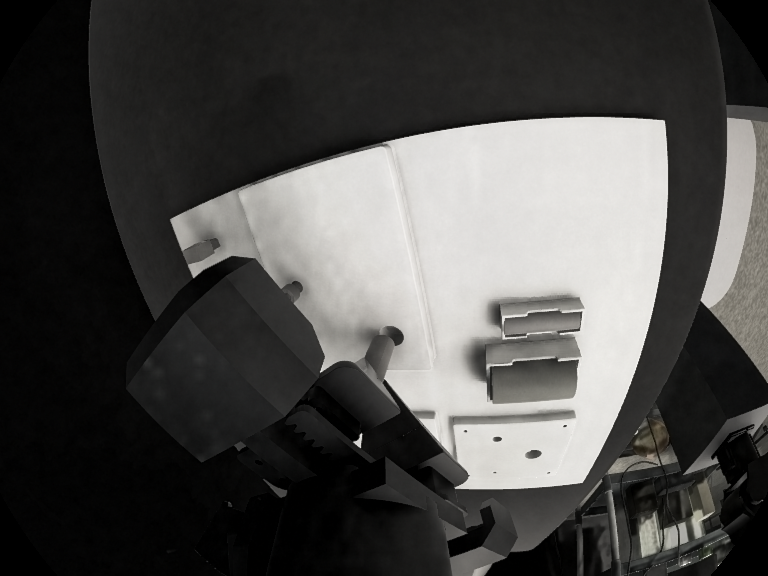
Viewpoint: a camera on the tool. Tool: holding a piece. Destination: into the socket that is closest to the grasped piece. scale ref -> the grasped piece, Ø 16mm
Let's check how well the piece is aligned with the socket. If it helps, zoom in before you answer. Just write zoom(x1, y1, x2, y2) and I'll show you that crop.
zoom(340, 290, 440, 390)
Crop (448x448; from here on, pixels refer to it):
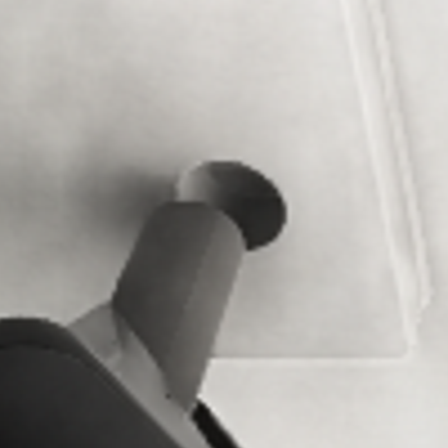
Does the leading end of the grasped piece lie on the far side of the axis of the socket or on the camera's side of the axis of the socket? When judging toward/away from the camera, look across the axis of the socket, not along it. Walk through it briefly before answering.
Leading end at [193, 240], socket at [230, 207]
Gap along the axis ≈ 4.3 mm
Pushed straight in, it lands at [201, 222]
Its miss has a component of 25.4 px away from the camera
Scale that way ≈ 4.96 px/mm
Offset = 25.4 / 4.96 = 5.1 mm
So: far side
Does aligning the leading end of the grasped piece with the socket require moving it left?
no
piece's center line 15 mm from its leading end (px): [168, 305]
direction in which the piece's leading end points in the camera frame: [0.24, -0.48, 0.85]
